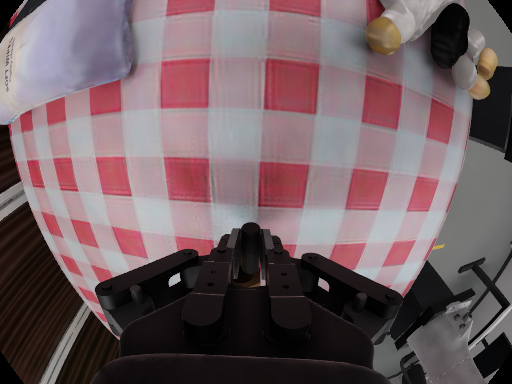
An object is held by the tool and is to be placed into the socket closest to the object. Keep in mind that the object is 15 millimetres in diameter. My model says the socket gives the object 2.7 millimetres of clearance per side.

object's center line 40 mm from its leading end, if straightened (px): [250, 227]
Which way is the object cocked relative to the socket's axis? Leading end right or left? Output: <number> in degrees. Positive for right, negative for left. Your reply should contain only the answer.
0.0
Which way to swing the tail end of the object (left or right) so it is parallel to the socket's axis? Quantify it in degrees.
0.0°
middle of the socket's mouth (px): [241, 274]
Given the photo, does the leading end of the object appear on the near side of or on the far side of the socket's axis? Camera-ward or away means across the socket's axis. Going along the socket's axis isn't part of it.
far side
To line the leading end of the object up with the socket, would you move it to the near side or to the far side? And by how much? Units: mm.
near side, 3.0 mm
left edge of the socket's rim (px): [229, 274]
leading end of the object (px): [250, 266]
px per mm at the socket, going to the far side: 0.9
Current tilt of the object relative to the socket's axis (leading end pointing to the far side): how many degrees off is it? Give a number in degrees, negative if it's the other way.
5.3
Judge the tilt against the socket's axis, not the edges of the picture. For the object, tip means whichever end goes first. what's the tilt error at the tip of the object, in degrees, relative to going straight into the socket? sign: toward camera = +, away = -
-5.3°
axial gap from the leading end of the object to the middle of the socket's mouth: 5.4 mm
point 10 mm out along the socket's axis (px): [241, 265]
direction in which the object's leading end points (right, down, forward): [-0.02, 0.87, 0.50]
